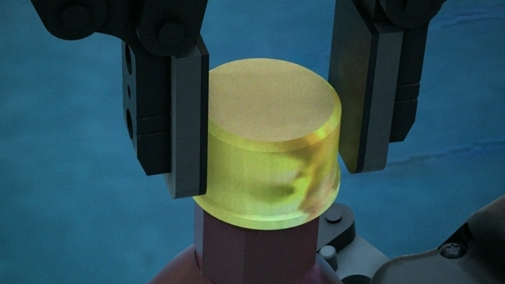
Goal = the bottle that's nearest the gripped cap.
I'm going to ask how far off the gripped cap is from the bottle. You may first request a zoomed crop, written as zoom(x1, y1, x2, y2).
zoom(180, 54, 410, 284)
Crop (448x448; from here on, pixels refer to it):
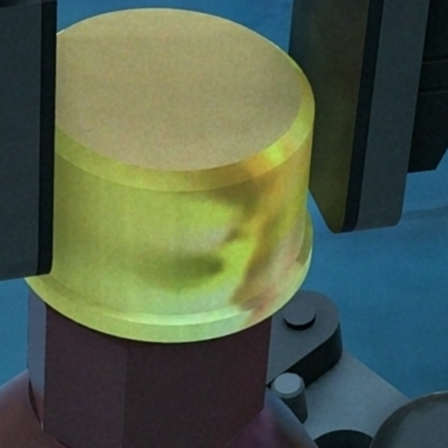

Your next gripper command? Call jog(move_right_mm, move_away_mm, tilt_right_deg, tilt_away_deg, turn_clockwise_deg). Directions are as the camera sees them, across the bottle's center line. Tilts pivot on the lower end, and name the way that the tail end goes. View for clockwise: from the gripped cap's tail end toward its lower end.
jog(-0.9, 1.4, -1, 0, 0)
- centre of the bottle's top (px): [152, 265]
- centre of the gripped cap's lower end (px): [161, 245]
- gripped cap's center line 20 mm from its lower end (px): [171, 105]
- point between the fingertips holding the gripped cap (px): [172, 161]
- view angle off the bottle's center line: 48°
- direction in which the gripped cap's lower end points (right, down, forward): [-0.05, 0.76, 0.64]
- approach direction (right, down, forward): [-0.03, 0.77, 0.64]
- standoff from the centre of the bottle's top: 4.3 mm
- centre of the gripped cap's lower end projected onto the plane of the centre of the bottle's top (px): [160, 274]
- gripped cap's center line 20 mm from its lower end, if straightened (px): [168, 104]
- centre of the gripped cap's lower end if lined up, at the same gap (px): [153, 236]
